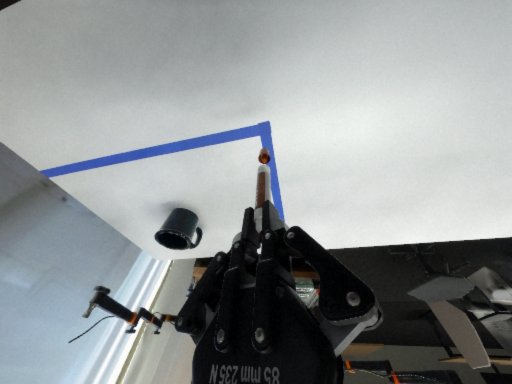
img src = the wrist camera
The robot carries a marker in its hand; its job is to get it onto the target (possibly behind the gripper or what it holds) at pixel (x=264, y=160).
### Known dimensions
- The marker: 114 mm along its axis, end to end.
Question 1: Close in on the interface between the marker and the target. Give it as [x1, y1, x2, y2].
[220, 110, 320, 210]
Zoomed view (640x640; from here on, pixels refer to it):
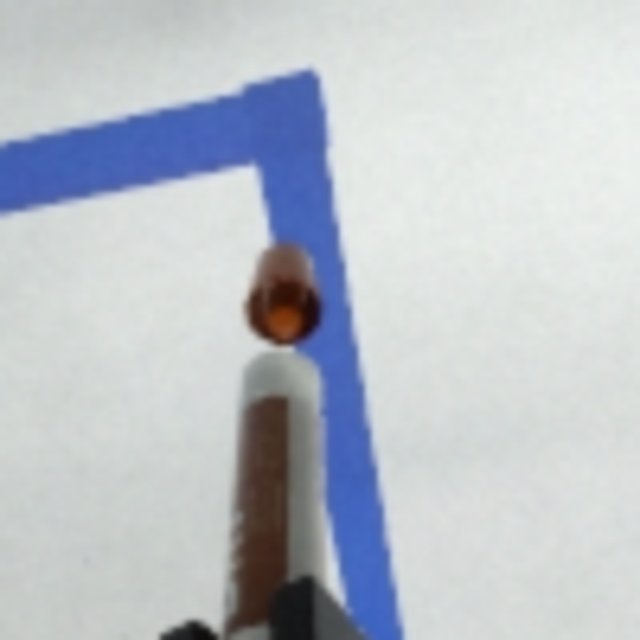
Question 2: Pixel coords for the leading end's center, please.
[281, 383]
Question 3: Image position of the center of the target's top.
[283, 323]
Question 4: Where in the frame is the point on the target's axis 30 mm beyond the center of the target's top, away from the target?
[282, 393]
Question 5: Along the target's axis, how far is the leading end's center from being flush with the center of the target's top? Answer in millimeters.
Can't tell exactly from this far: roughly 13 to 39 mm. A closer look would settle it.
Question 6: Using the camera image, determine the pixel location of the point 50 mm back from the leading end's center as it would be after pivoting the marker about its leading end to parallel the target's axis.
[277, 536]
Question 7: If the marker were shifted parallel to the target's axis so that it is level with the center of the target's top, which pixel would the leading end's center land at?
[282, 316]
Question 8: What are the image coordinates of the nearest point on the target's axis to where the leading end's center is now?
[282, 390]
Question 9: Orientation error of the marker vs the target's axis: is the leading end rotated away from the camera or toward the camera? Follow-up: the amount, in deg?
Away, 1°
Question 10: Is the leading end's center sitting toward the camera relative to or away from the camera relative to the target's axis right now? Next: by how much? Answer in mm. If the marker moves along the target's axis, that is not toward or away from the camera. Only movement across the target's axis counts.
Toward, 1.9 mm
